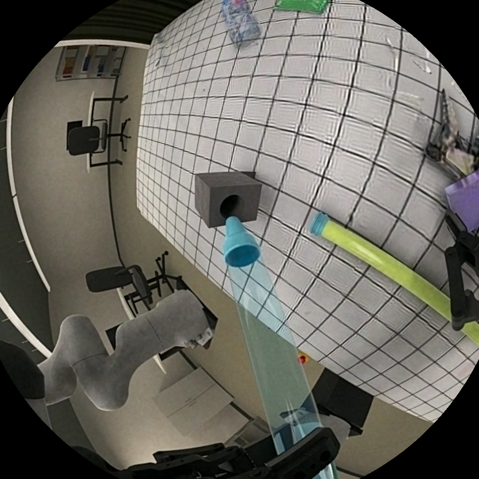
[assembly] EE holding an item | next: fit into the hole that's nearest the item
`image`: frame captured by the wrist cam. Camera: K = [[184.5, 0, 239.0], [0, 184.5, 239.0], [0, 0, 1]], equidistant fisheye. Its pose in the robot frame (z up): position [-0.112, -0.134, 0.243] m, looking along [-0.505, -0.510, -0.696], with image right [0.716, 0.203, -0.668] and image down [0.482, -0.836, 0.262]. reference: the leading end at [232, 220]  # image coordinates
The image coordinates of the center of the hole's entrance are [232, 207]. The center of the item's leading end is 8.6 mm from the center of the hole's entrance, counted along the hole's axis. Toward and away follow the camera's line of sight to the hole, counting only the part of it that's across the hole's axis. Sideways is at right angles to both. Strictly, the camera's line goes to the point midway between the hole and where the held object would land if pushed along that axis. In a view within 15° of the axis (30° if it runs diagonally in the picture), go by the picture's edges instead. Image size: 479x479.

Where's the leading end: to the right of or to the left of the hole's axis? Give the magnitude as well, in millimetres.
Left, 9.5 mm
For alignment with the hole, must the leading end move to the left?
No
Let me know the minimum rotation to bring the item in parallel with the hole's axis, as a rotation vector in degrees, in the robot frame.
[-4, 11, 12]
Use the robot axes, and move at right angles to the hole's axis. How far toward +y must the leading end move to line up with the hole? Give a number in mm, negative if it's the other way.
10.5
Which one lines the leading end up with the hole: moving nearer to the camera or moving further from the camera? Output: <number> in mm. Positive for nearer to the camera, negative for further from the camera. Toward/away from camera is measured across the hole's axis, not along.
4.9
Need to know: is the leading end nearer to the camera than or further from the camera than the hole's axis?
Further
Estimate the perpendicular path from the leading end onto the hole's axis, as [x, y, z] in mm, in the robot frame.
[0.8, 10.5, -2.3]
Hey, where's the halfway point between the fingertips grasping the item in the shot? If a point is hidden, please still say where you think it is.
[304, 440]
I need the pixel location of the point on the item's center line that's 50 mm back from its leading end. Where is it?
[244, 261]
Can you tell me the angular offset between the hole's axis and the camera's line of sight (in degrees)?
36.4 degrees
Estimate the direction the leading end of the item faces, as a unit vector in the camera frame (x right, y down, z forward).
[-0.23, -0.72, 0.66]
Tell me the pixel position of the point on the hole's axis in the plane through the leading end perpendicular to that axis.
[236, 211]
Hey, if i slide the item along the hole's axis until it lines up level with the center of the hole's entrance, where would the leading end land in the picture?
[228, 216]
